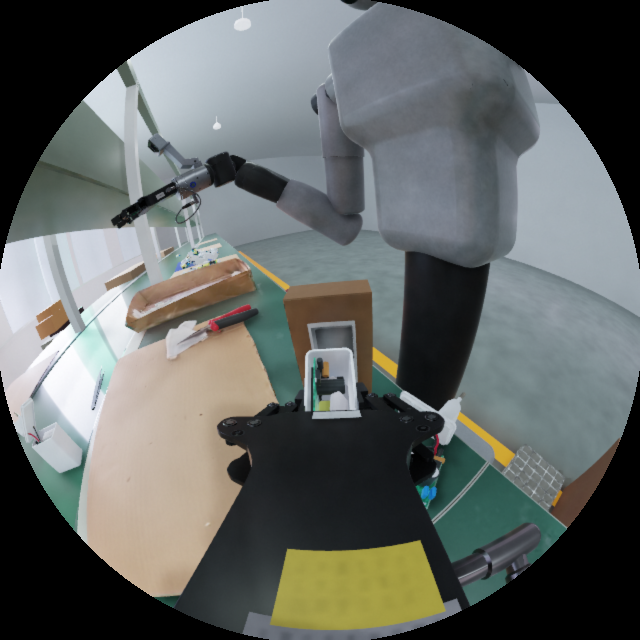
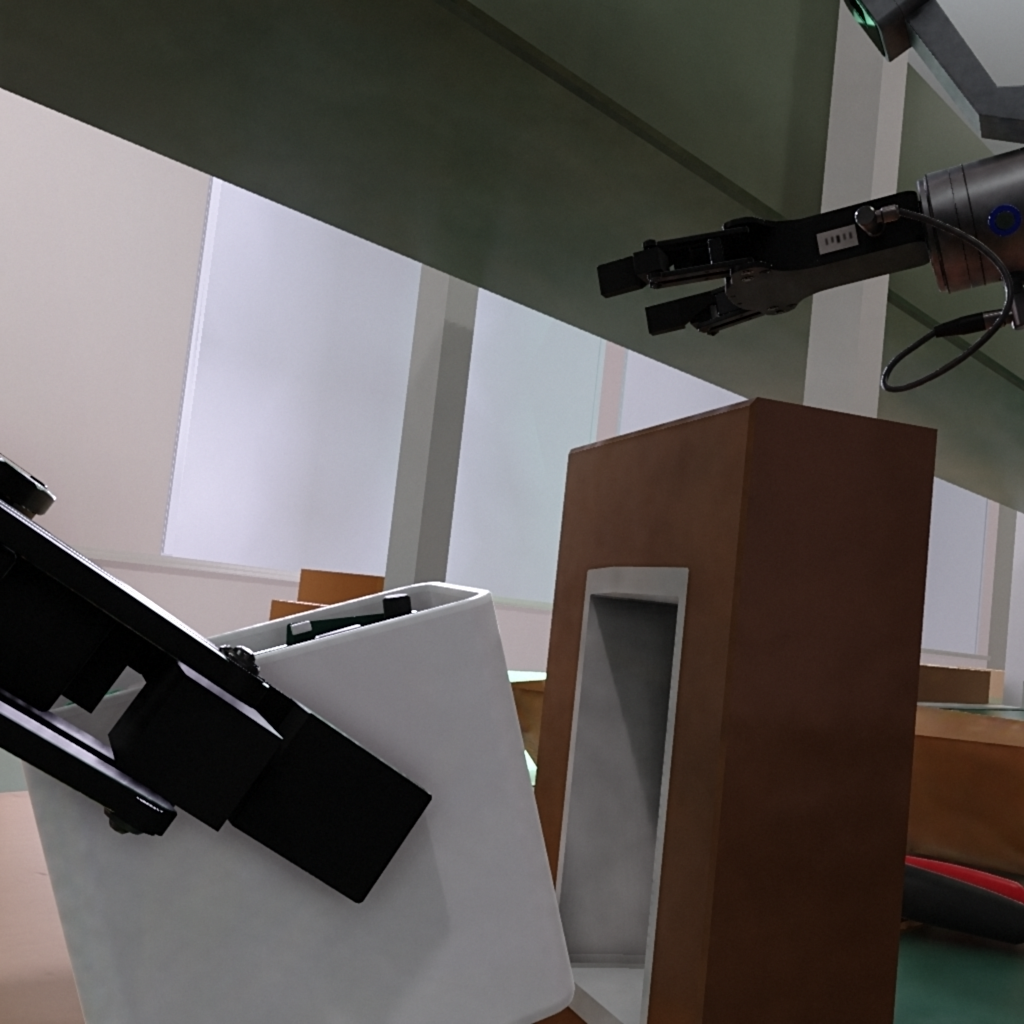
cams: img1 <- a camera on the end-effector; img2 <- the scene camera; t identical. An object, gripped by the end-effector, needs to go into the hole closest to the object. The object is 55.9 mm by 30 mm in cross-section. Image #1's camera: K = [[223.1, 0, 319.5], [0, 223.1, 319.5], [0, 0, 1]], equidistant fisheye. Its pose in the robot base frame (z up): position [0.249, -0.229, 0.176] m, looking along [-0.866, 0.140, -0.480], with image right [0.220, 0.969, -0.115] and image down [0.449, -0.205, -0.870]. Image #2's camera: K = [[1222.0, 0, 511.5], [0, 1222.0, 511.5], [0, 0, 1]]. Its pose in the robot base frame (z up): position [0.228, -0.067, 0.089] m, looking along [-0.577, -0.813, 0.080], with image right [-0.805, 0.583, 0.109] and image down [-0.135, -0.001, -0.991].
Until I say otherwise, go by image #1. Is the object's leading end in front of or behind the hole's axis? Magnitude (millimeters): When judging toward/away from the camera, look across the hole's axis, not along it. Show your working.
Image #1: leading end at (330, 368), hole at (334, 356)
Image #2: leading end at (504, 777), hole at (611, 791)
Let g be the gap along the axis, d the offset away from image #1's camera, and s the offset to the right in image #1
s ≈ -2.7 mm
In image #1 it looks 9.3 mm out along the axis: 0.62 g + 0.78 d + 0.01 s = 9.3
In image #2 it looks 15.1 mm out along the axis: 0.91 g + 0.11 d - 0.39 s = 15.1
Solving: g = 15.5 mm, d = -0.3 mm
=> In front, 0.3 mm
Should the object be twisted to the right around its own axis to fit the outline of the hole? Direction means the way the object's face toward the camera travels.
No
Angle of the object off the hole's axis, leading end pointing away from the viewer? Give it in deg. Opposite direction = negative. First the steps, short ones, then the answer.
Leading end at (330, 368)
30 mm back along its center line: (332, 406)
If it were straight, that would be at (328, 399)
The difference has a component of 9.4 px away from the viewer
At about 0.93 px/mm, that's 9.4 / 0.93 = 10.1 mm
Its tail end leans asin(10.1 / 30) = 20° that way, so its leading end points toward the viewer
=> -20
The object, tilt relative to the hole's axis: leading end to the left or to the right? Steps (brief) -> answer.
Leading end at (330, 368)
30 mm back along its center line: (332, 406)
If it were straight, that would be at (328, 399)
The difference has a component of 3.8 px to the right
At about 1.51 px/mm, that's 3.8 / 1.51 = 2.5 mm
Its tail end leans asin(2.5 / 30) = 5° that way, so its leading end points to the left
=> Left
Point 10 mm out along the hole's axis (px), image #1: (334, 364)
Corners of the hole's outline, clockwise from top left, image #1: (310, 327), (352, 324), (355, 380), (320, 382)
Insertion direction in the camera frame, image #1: [0.08, -0.49, 0.87]
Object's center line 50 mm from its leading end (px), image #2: (141, 896)
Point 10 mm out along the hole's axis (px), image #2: (546, 787)
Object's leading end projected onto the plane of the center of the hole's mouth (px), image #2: (605, 784)
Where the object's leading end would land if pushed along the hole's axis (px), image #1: (331, 356)
